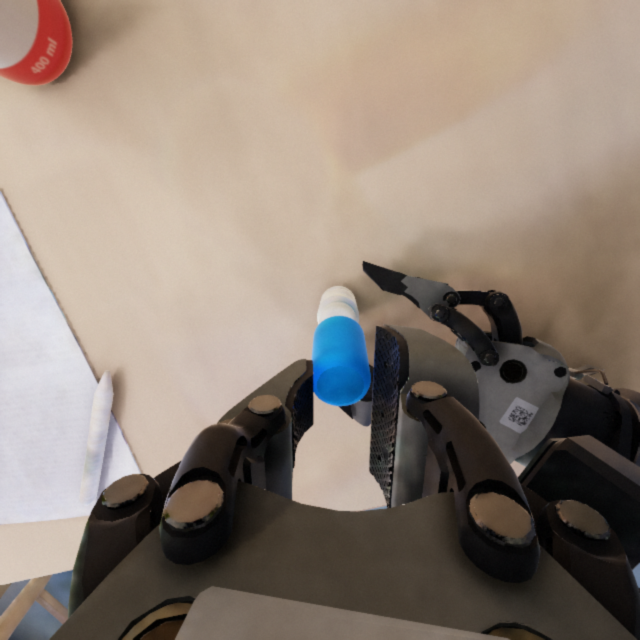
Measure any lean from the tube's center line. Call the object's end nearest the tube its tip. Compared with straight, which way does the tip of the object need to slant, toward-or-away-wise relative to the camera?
Away from the camera
